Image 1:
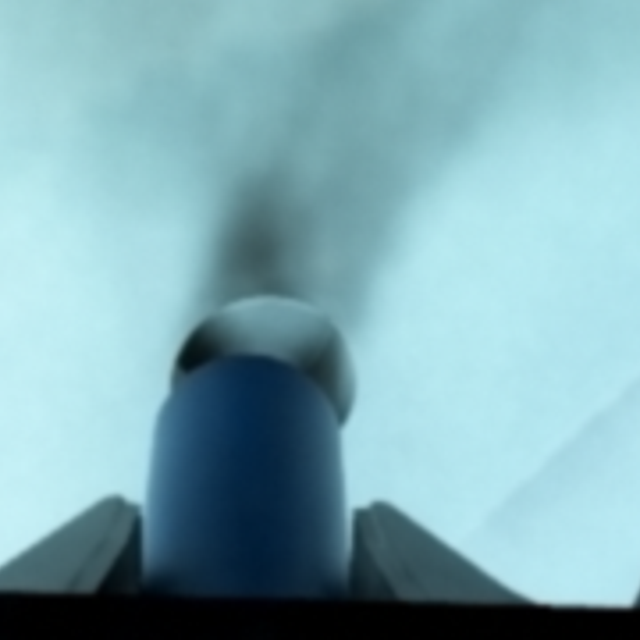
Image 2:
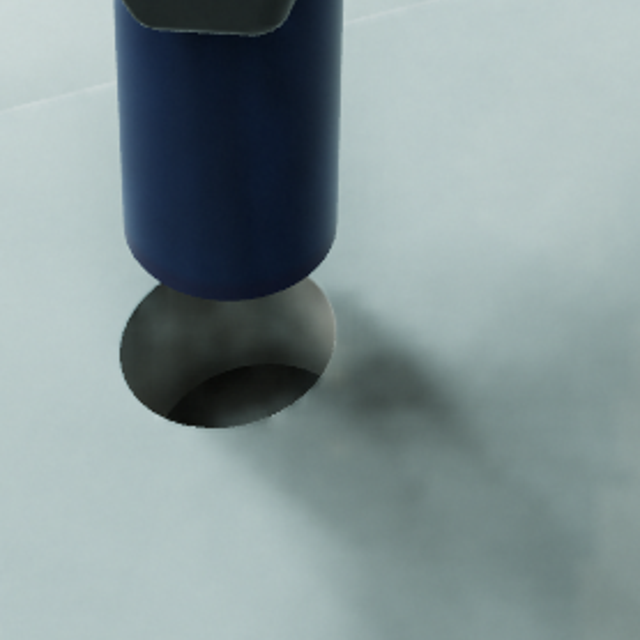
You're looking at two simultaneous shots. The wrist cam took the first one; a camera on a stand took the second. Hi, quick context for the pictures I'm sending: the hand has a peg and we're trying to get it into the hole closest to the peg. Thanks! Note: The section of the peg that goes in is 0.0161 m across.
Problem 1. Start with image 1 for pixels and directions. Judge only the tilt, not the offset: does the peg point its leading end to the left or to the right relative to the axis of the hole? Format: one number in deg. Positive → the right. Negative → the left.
+5
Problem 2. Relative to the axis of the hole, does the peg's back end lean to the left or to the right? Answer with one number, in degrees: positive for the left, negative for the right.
+5
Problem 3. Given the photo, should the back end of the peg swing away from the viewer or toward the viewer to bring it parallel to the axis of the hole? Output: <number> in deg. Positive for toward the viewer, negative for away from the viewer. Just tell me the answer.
-8
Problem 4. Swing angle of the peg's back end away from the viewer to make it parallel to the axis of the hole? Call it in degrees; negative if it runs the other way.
+8
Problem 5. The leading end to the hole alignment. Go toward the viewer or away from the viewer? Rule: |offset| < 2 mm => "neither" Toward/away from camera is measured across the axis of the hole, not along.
neither
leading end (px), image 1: (246, 444)
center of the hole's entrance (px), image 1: (264, 385)
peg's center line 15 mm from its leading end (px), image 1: (245, 524)
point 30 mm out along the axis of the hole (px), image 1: (308, 583)
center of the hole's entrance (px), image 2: (227, 339)
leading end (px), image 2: (230, 225)
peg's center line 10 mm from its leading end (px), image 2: (229, 131)
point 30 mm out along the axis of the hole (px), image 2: (154, 75)
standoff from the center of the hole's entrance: 11.1 mm
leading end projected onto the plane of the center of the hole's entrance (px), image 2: (254, 317)
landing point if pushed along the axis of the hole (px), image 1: (233, 379)
